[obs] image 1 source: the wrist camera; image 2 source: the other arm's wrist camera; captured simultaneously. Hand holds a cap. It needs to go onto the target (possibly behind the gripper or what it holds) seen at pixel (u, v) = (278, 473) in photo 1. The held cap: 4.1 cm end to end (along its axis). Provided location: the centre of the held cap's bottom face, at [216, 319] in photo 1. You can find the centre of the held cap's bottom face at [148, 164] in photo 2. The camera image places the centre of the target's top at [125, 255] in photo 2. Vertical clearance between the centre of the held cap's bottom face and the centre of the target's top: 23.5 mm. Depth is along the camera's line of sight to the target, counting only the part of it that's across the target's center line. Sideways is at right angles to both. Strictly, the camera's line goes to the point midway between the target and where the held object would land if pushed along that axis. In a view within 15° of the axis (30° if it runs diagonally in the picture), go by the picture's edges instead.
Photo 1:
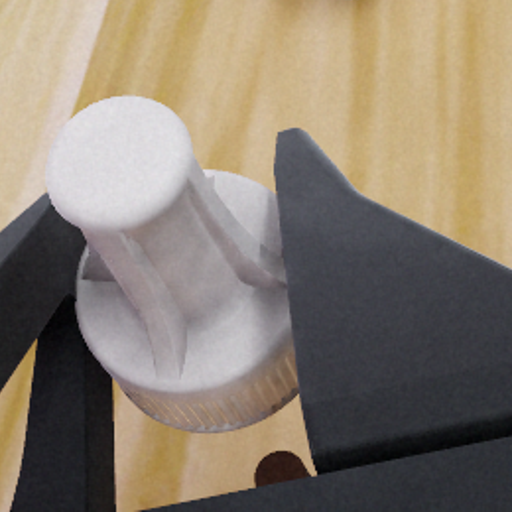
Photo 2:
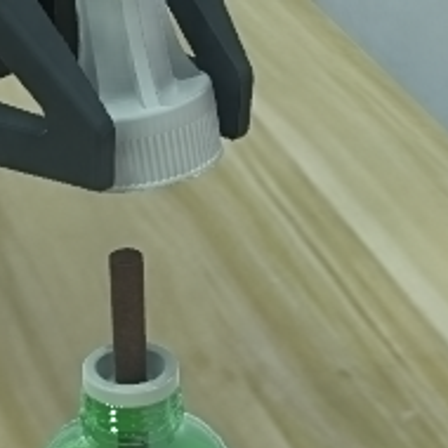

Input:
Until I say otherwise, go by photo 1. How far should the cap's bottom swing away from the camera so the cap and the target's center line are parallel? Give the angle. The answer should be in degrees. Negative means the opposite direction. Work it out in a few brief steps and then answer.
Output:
Bottom at [216, 319]
30 mm back along its center line: [146, 207]
If it were straight, that would be at [126, 173]
The difference has a component of 36.1 px nearer to the camera
At about 6.53 px/mm, that's 36.1 / 6.53 = 5.5 mm
Its upper end leans asin(5.5 / 30) = 11° that way, so its bottom points further from the camera
Answer: -11
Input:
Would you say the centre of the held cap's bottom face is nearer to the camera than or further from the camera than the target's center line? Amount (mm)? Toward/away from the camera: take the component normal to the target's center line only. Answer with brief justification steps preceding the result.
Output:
Photo 1: bottom at [216, 319], target at [278, 473]
Photo 2: bottom at [148, 164], target at [125, 255]
Let g be the gap along the axis, d the offset away from photo 1's camera, and s the offset to the right in photo 1
s ≈ 4.0 mm
In photo 1 it looks 19.7 mm out along the axis: 0.5 g + 0.86 d - 0.02 s = 19.7
In photo 2 it looks 16.7 mm out along the axis: 0.88 g - 0.28 d - 0.38 s = 16.7
Solving: g = 23.6 mm, d = 9.3 mm
Answer: Further, 9.3 mm
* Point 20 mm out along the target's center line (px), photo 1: [231, 402]
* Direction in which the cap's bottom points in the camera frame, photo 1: [0.28, 0.53, 0.80]
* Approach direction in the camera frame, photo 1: [0.36, 0.64, 0.68]
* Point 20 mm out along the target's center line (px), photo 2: [122, 162]
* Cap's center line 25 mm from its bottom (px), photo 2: [124, 30]
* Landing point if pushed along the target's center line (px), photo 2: [151, 275]
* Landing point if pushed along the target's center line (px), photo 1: [270, 407]
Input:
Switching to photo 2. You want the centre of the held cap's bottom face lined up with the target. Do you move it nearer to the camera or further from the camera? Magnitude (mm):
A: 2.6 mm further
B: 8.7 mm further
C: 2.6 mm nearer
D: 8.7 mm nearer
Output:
B
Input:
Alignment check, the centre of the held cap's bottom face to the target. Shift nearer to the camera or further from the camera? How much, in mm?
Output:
Further, 8.7 mm
